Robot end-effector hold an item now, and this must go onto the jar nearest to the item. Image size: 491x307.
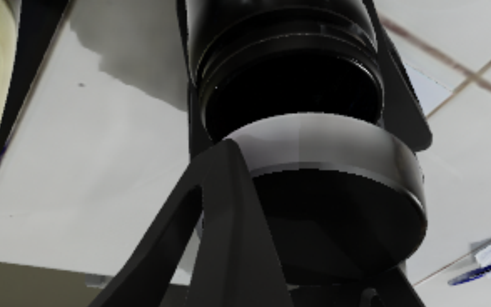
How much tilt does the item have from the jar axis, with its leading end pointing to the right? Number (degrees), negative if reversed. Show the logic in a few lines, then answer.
Leading end at (312, 189)
10 mm back along its center line: (312, 217)
If it were straight, that would be at (318, 217)
The difference has a component of 6.0 px to the left
At about 3.46 px/mm, that's 6.0 / 3.46 = 1.7 mm
Its back end leans asin(1.7 / 10) = 10° that way, so its leading end points to the right
So: 10
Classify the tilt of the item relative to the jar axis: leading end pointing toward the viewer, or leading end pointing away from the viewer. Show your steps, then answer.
Leading end at (312, 189)
10 mm back along its center line: (312, 217)
If it were straight, that would be at (318, 217)
The difference has a component of 1.4 px toward the viewer
At about 1.74 px/mm, that's 1.4 / 1.74 = 0.8 mm
Its back end leans asin(0.8 / 10) = 5° that way, so its leading end points away from the viewer
So: away
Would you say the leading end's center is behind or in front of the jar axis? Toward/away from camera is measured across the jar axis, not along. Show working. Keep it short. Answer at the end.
Leading end at (312, 189), jar at (296, 118)
Gap along the axis ≈ 26.1 mm
Pushed straight on, it lands at (298, 123)
Its miss has a component of 5.4 px away from the viewer
Scale that way ≈ 2.06 px/mm
Offset = 5.4 / 2.06 = 2.6 mm
So: behind
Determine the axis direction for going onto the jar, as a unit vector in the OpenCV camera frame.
[-0.19, -0.84, 0.51]
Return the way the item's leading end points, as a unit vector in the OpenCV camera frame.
[-0.01, -0.82, 0.57]
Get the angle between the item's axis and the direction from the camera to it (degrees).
53°
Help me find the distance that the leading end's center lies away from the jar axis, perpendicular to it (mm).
2.6 mm
